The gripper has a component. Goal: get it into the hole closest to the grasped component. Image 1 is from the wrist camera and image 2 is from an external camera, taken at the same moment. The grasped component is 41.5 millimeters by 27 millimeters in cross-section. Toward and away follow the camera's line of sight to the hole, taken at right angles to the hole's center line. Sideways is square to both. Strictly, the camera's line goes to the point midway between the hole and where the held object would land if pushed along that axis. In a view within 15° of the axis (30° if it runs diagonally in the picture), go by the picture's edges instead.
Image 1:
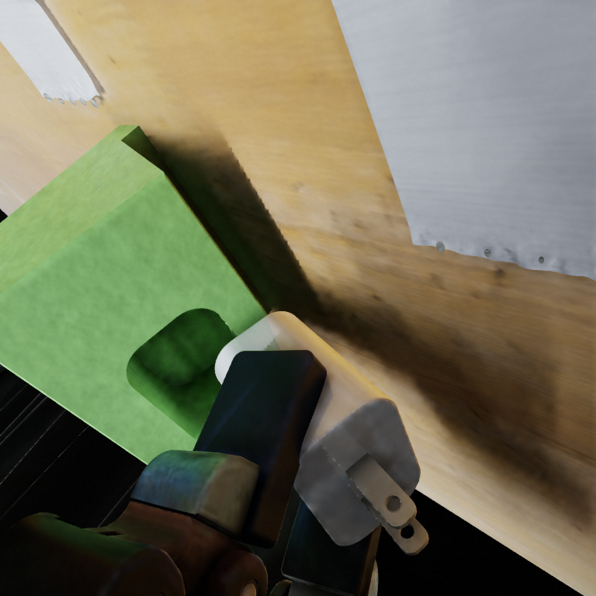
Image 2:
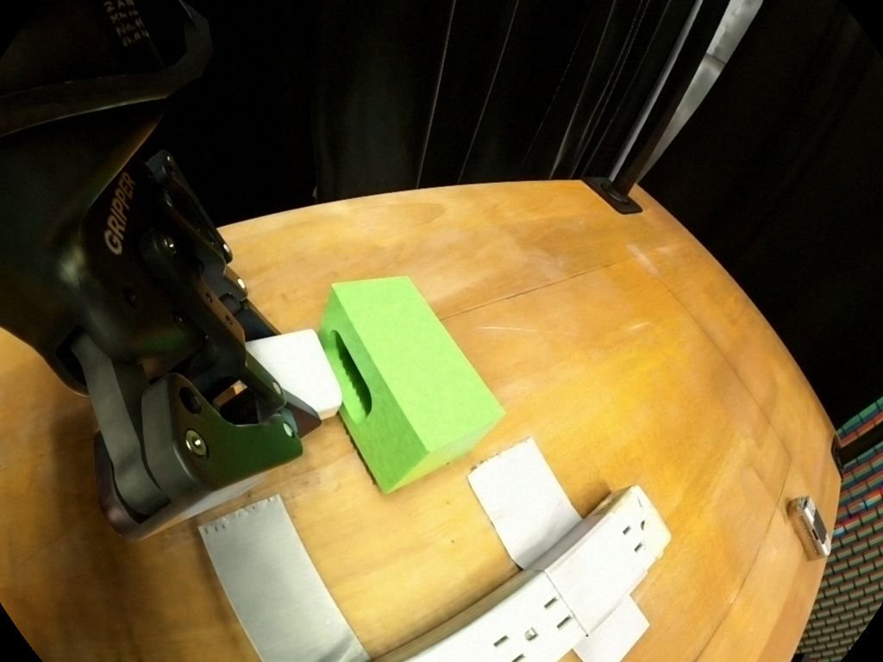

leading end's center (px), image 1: (276,377)
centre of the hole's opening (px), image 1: (205,379)
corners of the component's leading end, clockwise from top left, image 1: (203,359), (287,299), (334,392), (266,445)
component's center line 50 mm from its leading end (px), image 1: (389,506)
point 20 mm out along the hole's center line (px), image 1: (235,425)
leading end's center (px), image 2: (321,372)
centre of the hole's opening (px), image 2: (345,377)
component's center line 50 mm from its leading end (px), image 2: (222,398)
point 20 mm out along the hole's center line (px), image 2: (304,388)
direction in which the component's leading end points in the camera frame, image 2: [0.73, -0.18, 0.66]
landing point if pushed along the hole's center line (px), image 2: (326,371)
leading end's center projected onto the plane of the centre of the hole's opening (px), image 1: (271,371)

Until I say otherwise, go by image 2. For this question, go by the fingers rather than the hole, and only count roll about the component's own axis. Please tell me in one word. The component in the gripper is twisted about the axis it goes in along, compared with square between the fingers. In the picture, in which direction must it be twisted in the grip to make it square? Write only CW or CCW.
CCW

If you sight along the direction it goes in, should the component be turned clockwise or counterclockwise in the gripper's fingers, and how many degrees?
Counterclockwise, 9 degrees

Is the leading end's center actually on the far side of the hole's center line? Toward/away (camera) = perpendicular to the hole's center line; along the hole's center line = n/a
yes

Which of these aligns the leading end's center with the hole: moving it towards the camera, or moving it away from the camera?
towards

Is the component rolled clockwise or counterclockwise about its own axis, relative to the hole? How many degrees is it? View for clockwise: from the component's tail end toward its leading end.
clockwise, 6°

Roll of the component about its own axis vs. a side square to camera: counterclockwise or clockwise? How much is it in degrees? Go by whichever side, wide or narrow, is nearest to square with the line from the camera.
counterclockwise, 24°

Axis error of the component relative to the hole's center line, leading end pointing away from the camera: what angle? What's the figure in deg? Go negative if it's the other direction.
0

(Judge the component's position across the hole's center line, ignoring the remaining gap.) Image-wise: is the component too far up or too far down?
Too far up
